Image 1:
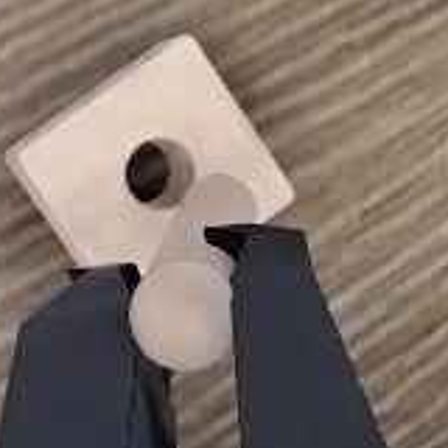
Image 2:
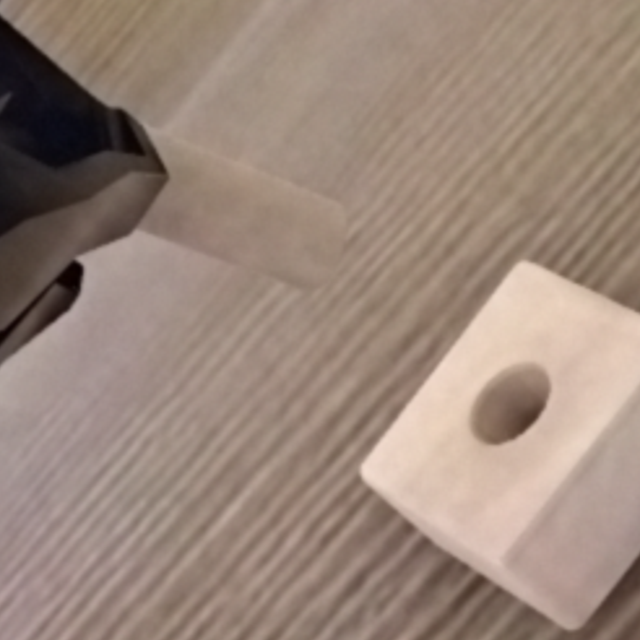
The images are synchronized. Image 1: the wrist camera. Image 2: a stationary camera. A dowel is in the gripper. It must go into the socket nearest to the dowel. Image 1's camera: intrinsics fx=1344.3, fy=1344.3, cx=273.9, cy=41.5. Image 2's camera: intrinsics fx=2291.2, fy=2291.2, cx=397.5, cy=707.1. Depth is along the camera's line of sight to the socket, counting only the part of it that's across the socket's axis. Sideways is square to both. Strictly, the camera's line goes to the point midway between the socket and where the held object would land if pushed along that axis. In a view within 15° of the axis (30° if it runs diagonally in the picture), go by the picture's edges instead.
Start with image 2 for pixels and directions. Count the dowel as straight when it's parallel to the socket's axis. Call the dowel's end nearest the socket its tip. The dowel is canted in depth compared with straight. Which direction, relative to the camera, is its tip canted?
Toward the camera
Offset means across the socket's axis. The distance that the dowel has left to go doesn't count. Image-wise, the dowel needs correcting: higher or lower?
Higher
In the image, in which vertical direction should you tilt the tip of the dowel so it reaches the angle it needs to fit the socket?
Down
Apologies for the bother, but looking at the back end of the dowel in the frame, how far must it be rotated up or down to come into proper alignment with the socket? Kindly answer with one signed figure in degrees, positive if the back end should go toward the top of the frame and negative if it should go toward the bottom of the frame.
+20°
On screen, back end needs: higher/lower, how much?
Higher, 20°
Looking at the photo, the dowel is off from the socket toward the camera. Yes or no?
Yes
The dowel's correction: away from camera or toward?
Away from the camera.
